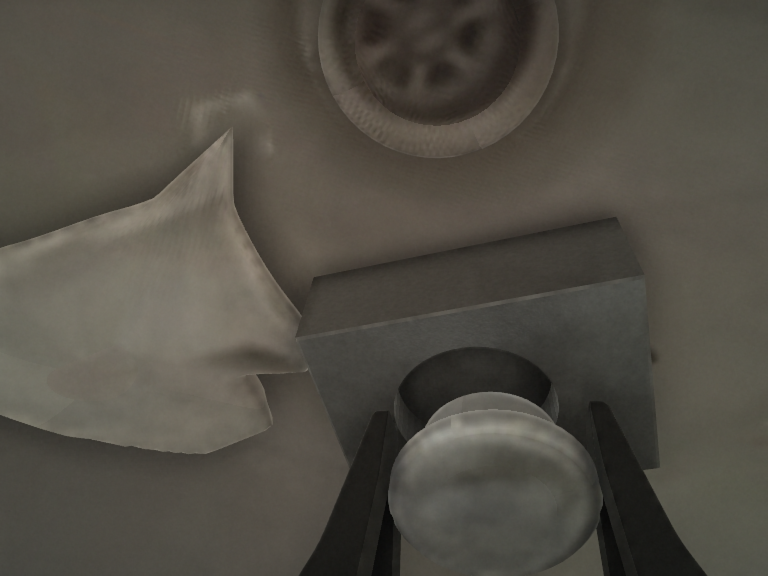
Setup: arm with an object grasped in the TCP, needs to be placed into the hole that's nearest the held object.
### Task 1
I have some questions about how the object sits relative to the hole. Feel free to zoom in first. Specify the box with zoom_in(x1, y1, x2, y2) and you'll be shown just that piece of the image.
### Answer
zoom_in(290, 186, 680, 576)
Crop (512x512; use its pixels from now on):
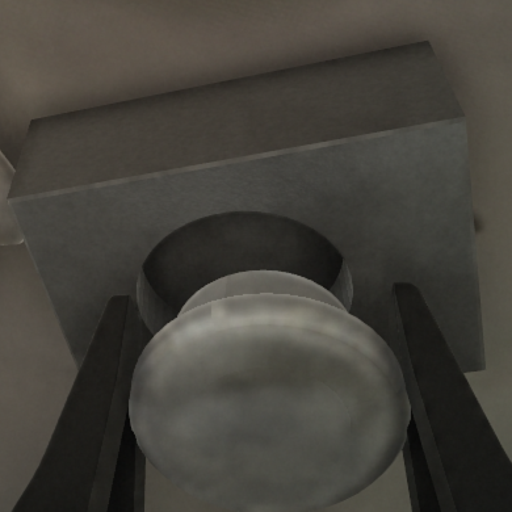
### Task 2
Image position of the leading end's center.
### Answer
x=262, y=343
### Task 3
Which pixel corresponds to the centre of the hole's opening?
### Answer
x=243, y=296
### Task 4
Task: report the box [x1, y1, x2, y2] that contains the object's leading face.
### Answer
[171, 268, 357, 410]
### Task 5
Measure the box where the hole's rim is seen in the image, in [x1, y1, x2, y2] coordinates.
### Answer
[136, 211, 352, 371]
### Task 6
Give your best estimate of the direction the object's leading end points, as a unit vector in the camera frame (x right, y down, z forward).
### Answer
[0.10, -0.48, 0.87]
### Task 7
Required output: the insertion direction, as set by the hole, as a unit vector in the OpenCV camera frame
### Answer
[0.07, -0.54, 0.84]
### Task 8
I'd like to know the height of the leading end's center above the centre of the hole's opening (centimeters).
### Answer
0.97 cm
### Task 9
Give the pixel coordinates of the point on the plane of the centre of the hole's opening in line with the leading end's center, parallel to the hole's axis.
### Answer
x=259, y=302
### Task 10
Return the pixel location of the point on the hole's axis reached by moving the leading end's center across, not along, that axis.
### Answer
x=245, y=336
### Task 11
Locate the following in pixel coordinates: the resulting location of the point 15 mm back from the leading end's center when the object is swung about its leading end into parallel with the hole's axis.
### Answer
x=268, y=415
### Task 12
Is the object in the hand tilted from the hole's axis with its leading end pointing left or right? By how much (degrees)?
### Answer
Right, 1.0°
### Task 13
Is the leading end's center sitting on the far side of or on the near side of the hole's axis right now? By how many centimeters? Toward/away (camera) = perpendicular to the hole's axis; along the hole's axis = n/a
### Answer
Far side, 0.16 cm
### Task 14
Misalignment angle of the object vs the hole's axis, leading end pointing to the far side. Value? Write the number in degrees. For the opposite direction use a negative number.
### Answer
4.0
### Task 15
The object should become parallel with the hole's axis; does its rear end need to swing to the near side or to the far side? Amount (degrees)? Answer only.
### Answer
Far side, 4.0°
